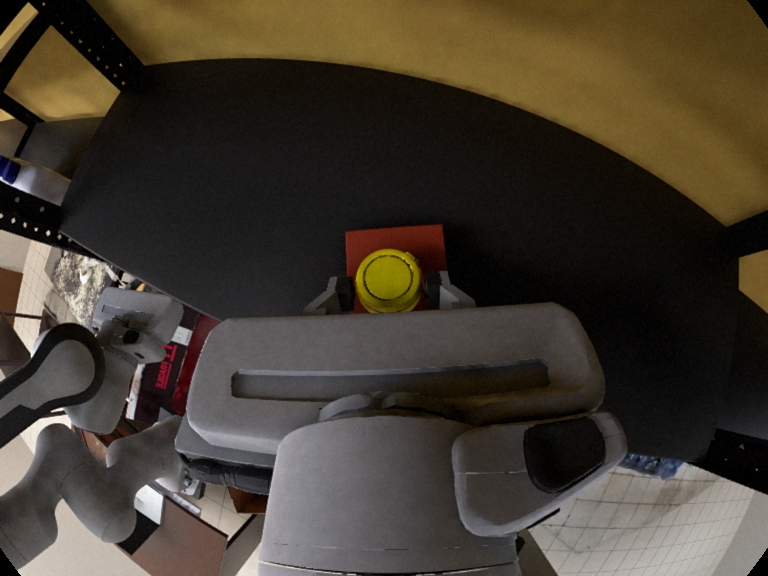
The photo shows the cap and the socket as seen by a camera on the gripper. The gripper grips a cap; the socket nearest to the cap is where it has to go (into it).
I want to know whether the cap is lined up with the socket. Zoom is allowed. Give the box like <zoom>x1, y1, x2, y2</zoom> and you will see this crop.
<zoom>330, 230, 460, 360</zoom>
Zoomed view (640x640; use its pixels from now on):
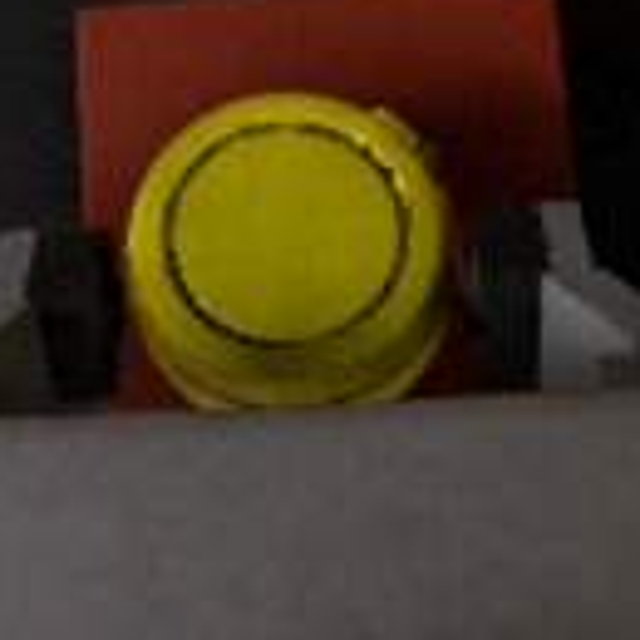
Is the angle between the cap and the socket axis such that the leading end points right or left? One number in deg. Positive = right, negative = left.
1
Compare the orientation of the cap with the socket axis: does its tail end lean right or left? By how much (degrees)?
left, 1°
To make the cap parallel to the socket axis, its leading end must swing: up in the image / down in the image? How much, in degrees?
up, 11°
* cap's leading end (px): [299, 273]
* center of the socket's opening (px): [315, 282]
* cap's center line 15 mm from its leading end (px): [293, 233]
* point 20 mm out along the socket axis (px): [312, 259]
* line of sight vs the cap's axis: 20°
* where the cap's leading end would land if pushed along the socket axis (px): [302, 286]
